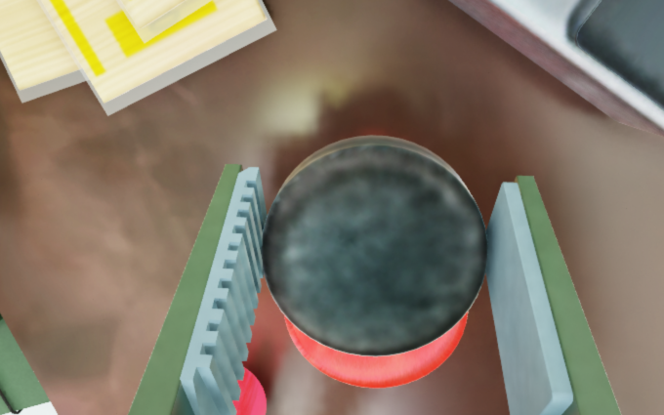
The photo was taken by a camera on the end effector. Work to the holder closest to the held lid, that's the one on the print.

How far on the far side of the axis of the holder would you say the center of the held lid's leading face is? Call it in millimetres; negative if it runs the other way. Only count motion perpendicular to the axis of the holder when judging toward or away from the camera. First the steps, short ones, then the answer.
Leading end at (372, 239), holder at (374, 311)
Gap along the axis ≈ 5.1 mm
Pushed straight on, it lands at (372, 231)
Its miss has a component of 79.2 px to the near side
Scale that way ≈ 3.42 px/mm
Offset = 79.2 / 3.42 = 23.2 mm
Answer: -23.2
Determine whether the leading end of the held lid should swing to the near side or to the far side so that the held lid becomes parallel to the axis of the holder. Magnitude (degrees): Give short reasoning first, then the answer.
If it were straight, the held lid would be seen about 22° from end-on
It's seen about 21° from end-on
Its tail end leans 22 - 21 = 1° to the near side, so its leading end points to the far side
Answer: 1° to the near side
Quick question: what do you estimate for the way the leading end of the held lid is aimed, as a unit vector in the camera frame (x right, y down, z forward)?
[0.04, -0.28, 0.96]
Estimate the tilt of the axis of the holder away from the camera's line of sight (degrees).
30
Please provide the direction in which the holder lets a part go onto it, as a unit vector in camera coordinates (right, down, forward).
[0.04, -0.29, 0.95]
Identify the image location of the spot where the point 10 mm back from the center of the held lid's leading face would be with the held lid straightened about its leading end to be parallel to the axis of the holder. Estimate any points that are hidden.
(373, 256)
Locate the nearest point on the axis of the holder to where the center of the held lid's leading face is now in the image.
(375, 321)
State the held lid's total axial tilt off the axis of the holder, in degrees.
1
